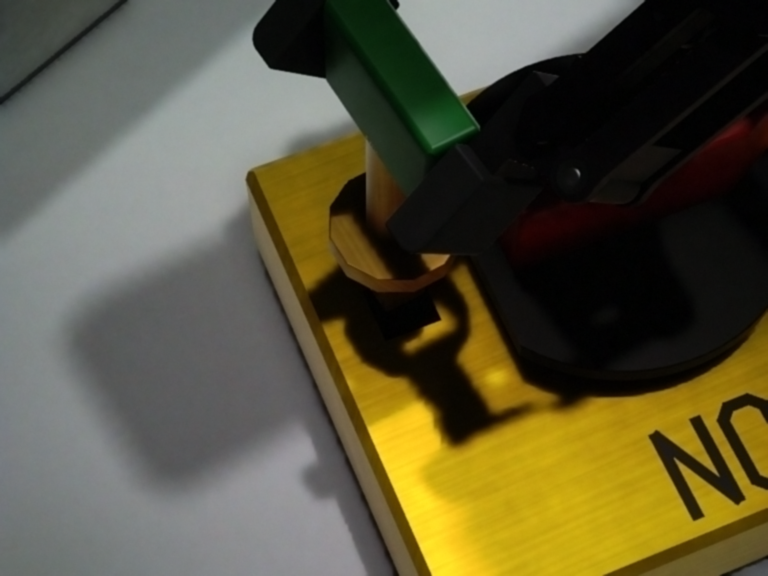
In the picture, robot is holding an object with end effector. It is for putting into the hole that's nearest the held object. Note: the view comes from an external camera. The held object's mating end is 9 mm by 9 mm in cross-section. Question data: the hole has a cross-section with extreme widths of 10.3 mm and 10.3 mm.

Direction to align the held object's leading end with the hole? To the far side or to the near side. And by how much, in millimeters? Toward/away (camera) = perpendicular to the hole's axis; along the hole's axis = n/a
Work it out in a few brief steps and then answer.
Lower end at (393, 291), hole at (402, 305)
Gap along the axis ≈ 0.8 mm
Pushed straight in, it lands at (393, 292)
Its miss has a component of 12.7 px to the far side
Scale that way ≈ 4.55 px/mm
Offset = 12.7 / 4.55 = 2.8 mm
Answer: 2.8 mm to the near side

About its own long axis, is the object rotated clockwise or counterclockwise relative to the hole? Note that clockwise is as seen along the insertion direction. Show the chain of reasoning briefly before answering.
Across its lower end, its midline runs from (375, 300) to (411, 282)
Matched to the hole, that would run from (374, 297) to (412, 284)
So it's rolled about 8° counterclockwise
Answer: Counterclockwise

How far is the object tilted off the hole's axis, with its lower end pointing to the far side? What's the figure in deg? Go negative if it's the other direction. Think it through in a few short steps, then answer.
If it were straight, the object would be seen about 27° from end-on
It's seen about 28° from end-on
Its back end leans 28 - 27 = 1° to the far side, so its lower end points to the near side
Answer: -1

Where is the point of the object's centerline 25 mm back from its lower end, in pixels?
(395, 227)

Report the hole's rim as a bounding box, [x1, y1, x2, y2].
[366, 274, 437, 337]

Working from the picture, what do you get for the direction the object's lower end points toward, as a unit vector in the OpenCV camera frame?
[-0.01, 0.47, 0.88]

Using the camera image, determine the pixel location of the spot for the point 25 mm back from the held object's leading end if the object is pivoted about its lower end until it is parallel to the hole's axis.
(393, 227)
